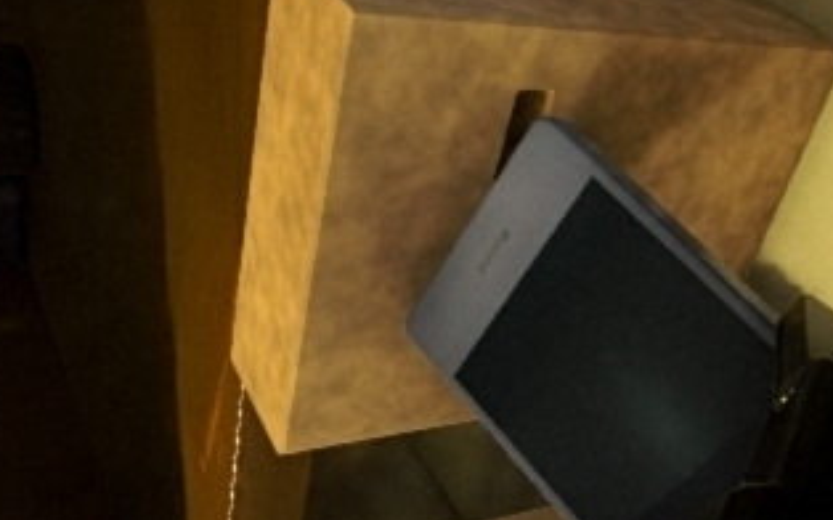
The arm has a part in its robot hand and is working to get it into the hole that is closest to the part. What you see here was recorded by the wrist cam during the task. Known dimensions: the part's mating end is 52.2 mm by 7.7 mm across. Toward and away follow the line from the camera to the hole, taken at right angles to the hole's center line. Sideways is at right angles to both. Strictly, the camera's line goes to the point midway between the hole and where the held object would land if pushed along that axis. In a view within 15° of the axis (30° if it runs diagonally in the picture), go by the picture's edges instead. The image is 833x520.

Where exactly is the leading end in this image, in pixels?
(476, 223)
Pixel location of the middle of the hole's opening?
(502, 214)
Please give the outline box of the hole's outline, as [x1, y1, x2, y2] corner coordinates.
[455, 89, 555, 324]
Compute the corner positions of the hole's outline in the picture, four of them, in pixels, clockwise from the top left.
(517, 89), (555, 90), (489, 320), (455, 324)
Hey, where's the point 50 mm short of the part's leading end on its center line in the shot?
(657, 410)
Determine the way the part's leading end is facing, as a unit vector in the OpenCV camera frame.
[-0.64, -0.68, 0.35]
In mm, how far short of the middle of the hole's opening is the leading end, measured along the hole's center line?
5.5 mm
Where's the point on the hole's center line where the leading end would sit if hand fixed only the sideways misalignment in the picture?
(515, 229)
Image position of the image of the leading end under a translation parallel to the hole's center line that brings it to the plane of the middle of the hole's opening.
(463, 208)
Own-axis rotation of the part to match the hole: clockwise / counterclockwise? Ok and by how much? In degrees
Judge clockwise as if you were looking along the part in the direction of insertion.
counterclockwise, 17°
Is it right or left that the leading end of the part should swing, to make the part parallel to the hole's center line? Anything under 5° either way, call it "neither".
neither
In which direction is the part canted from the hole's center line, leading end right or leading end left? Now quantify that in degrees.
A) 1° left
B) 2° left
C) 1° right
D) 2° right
B
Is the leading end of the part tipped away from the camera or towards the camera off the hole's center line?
towards
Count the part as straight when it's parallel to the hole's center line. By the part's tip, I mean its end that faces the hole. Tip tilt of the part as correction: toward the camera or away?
As correction, the tip should be tilted 18° away from the camera.
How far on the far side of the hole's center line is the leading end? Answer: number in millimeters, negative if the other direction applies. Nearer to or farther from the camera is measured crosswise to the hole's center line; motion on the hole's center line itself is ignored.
-8.2
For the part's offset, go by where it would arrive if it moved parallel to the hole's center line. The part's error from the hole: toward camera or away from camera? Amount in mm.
Toward camera, 8.2 mm.
